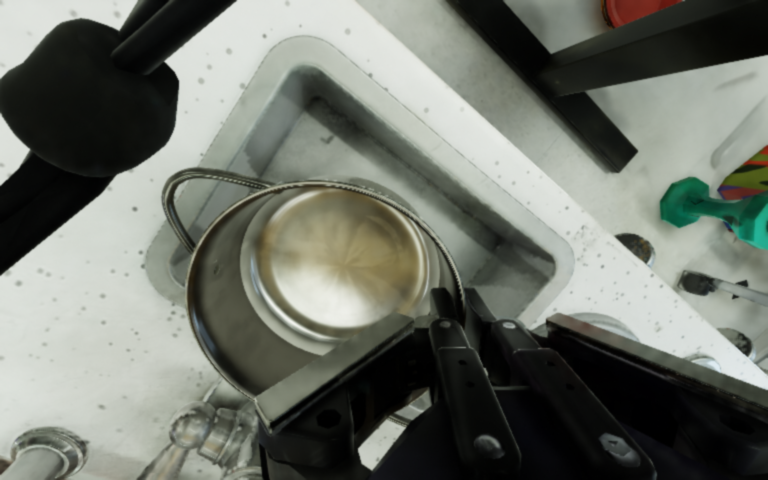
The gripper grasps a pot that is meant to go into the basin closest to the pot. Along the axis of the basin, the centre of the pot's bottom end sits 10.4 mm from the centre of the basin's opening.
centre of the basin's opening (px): (378, 269)
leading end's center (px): (343, 265)
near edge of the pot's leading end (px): (327, 184)
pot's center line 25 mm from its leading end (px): (337, 283)
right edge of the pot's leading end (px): (424, 255)
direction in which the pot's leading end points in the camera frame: [0.02, -0.34, 0.94]
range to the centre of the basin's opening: 22.6 cm
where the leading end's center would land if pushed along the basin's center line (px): (342, 259)
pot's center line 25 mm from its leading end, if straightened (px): (343, 281)

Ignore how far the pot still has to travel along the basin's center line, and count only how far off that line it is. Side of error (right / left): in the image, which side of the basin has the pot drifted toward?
Left

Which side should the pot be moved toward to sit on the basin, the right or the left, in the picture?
right

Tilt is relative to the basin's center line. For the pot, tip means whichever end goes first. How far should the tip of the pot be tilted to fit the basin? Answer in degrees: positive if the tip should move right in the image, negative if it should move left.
-9°

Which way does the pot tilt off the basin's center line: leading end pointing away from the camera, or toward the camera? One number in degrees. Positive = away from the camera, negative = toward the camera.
-1

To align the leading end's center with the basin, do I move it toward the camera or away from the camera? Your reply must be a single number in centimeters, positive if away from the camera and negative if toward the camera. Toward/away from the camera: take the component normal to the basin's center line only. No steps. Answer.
1.1
